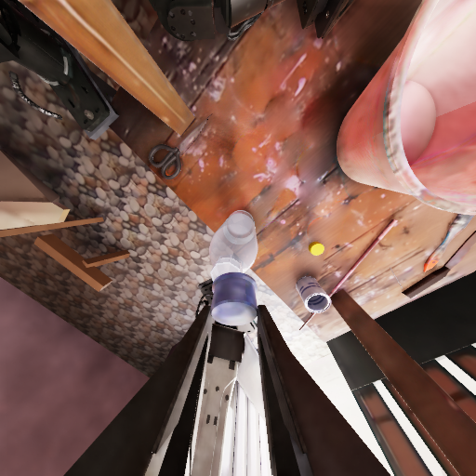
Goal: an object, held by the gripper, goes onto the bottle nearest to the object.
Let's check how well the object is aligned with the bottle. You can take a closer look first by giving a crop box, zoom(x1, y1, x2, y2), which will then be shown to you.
zoom(180, 220, 290, 330)
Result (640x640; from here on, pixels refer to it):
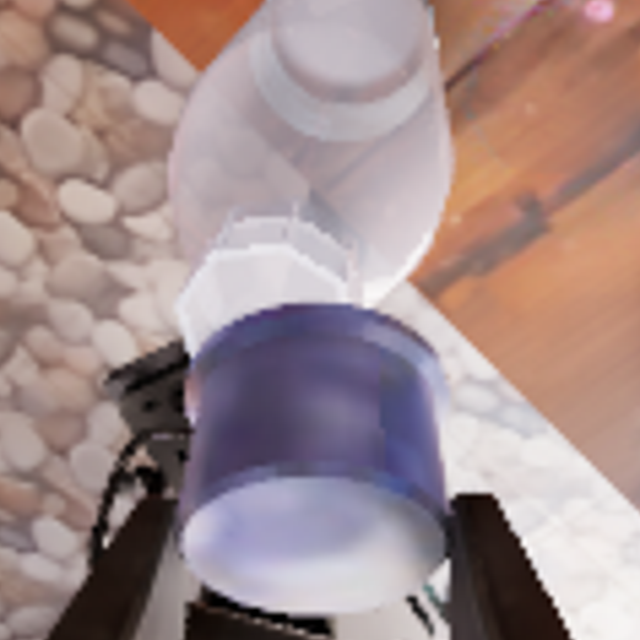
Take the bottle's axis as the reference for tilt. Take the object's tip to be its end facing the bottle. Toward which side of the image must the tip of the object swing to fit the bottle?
Right
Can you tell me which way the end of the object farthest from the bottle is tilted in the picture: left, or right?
Right
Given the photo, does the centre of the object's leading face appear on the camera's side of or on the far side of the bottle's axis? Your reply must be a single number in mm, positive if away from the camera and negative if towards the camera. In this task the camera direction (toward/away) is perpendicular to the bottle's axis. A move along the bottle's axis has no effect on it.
-3
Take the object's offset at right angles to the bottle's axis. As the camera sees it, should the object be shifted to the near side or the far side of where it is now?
the far side
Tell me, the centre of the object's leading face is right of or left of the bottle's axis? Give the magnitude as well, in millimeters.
Right, 9 mm
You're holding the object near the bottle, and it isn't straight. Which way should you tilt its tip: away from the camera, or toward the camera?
away
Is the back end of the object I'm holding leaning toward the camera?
No.
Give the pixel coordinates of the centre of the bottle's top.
[267, 324]
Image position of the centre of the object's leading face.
[317, 391]
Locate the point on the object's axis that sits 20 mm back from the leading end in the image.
[314, 552]
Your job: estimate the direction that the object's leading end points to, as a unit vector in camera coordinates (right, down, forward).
[0.00, -0.56, 0.83]
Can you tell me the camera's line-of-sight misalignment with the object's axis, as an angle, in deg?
53.6°
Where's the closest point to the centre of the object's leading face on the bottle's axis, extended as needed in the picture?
[246, 396]
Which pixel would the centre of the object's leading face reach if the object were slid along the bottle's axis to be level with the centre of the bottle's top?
[328, 319]
